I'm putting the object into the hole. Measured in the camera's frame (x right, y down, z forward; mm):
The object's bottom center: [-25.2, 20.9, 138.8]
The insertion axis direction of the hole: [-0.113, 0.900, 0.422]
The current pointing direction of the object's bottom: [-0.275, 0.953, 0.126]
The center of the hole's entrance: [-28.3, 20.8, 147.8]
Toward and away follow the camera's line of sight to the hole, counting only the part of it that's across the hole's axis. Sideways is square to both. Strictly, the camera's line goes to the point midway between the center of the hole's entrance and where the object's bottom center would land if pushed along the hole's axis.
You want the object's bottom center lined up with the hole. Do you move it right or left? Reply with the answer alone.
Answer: left

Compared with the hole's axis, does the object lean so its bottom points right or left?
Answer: left

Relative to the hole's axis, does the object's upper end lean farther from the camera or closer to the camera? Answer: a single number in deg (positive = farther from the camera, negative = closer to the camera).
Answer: 15.6

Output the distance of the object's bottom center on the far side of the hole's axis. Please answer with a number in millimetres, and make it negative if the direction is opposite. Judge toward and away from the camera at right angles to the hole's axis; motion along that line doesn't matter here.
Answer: -8.5
